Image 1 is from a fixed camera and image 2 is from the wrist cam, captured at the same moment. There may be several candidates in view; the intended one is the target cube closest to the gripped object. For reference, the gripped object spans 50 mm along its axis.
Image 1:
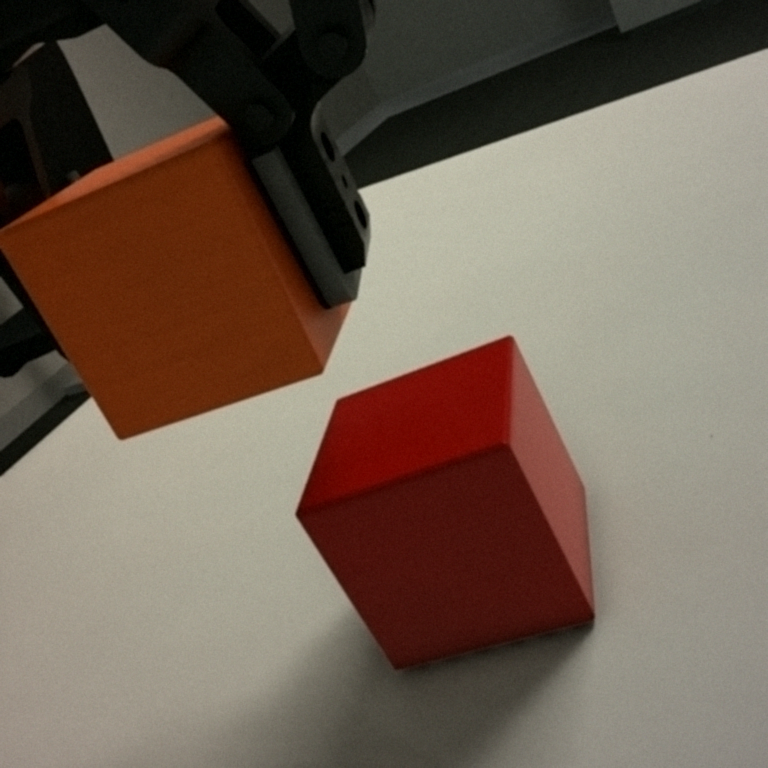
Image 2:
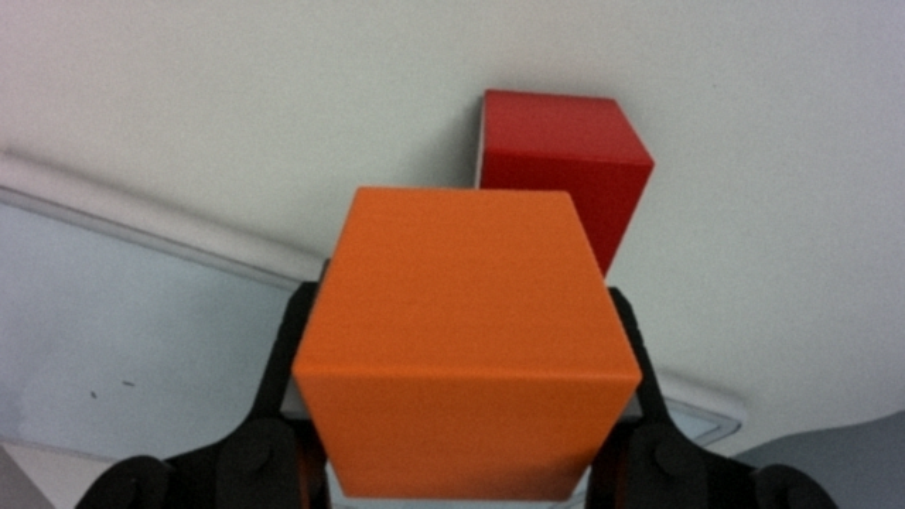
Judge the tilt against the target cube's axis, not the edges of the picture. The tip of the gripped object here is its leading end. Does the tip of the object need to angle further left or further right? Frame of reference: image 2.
Further right
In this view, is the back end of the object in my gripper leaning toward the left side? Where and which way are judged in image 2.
No
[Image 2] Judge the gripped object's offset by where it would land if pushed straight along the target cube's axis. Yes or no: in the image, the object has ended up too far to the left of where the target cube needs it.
Yes
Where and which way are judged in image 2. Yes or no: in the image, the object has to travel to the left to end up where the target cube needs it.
No
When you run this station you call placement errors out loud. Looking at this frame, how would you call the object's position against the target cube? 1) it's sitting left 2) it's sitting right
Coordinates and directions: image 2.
1
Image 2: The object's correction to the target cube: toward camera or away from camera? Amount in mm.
Away from camera, 9 mm.
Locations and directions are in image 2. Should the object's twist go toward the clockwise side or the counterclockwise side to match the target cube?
clockwise
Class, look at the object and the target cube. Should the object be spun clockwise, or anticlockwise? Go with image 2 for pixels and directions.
clockwise
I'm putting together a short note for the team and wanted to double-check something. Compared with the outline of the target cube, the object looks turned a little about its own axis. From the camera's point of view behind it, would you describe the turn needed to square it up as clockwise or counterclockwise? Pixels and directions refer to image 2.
Clockwise
